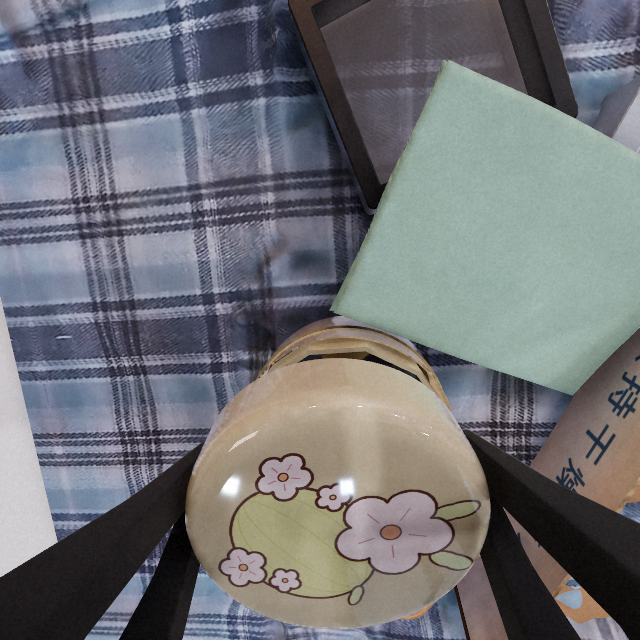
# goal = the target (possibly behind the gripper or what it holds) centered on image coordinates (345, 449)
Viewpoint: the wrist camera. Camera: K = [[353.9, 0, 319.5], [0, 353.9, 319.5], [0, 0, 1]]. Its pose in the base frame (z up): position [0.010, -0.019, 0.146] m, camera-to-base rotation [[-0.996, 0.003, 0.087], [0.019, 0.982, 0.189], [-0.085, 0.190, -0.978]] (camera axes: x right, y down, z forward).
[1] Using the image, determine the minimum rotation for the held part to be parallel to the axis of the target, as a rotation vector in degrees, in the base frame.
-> [9, 5, 0]
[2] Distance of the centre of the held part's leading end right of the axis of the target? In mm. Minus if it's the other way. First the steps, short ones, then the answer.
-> Leading end at (334, 476), target at (345, 449)
Gap along the axis ≈ 12.7 mm
Pushed straight on, it lands at (336, 451)
Its miss has a component of 8.9 px left
Scale that way ≈ 3.13 px/mm
Offset = 8.9 / 3.13 = 2.8 mm
So: -2.8
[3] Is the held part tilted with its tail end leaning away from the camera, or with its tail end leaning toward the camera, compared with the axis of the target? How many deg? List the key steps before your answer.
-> If it were straight, the held part would be seen about 35° from end-on
It's seen about 44° from end-on
Its tail end leans 44 - 35 = 9° away from the camera, so its leading end points toward the camera
So: away, 9 degrees
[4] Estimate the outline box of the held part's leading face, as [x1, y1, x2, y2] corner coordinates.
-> [203, 358, 466, 568]
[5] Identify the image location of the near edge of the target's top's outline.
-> (350, 346)
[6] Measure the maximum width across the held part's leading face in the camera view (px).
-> 264 px
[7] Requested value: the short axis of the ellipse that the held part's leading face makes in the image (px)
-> 209 px
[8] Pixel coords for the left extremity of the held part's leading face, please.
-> (203, 474)
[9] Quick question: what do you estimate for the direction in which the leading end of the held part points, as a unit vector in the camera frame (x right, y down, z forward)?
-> [0.00, -0.34, 0.94]
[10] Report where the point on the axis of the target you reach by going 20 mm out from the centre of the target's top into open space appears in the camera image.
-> (344, 490)
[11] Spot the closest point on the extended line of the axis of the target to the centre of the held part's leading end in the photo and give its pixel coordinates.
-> (344, 473)
